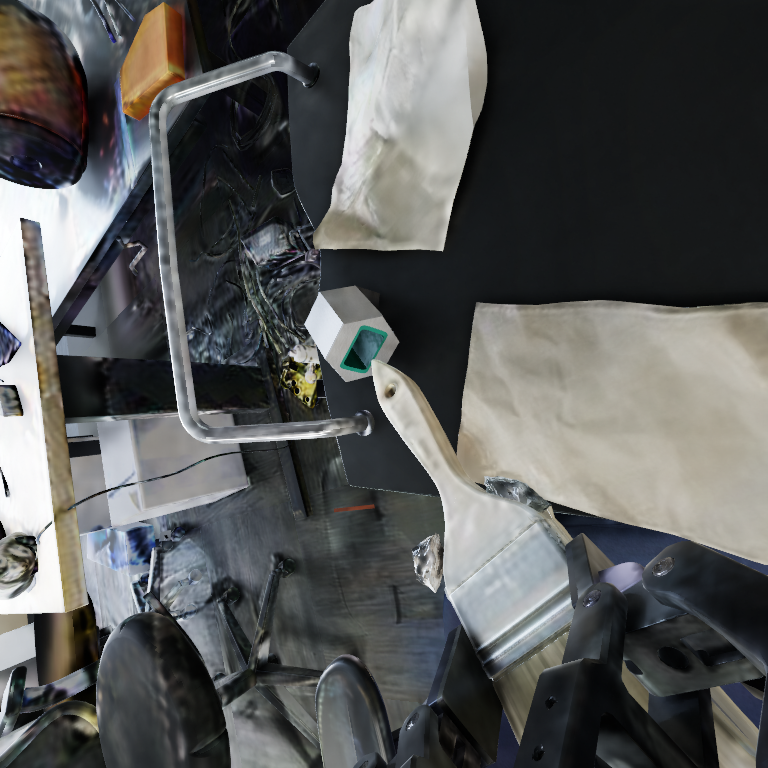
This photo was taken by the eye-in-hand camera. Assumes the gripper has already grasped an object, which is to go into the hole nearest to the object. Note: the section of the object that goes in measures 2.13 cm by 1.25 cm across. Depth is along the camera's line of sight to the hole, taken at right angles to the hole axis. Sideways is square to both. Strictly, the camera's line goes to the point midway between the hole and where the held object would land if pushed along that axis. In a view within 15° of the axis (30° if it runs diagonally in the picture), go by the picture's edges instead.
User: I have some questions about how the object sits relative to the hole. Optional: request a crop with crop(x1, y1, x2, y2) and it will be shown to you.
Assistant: crop(290, 320, 470, 500)
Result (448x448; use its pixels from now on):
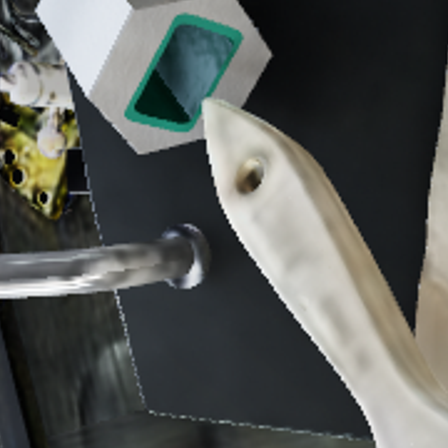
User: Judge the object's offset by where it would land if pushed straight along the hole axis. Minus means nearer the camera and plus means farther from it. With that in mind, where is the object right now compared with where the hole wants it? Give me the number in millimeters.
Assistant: +4.5 mm
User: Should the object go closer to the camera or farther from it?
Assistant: Closer
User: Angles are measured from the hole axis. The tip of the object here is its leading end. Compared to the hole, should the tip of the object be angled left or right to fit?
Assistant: Left.
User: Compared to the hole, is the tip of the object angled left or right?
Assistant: Right.
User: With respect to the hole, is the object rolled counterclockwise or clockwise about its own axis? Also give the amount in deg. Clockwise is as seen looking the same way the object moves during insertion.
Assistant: Clockwise, 10°
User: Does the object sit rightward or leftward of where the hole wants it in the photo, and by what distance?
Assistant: Rightward, 2.6 mm
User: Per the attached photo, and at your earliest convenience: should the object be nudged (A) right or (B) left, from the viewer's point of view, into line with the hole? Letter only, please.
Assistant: B
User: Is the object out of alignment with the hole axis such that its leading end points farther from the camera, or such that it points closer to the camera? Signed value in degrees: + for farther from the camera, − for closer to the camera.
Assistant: -1
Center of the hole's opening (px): (184,75)
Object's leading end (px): (220,106)
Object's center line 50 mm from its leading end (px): (310,247)
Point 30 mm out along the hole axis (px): (235,144)
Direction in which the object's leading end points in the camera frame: [-0.38, -0.61, 0.69]
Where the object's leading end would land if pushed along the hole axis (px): (200,80)
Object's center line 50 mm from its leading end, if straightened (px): (320,237)
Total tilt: 3°
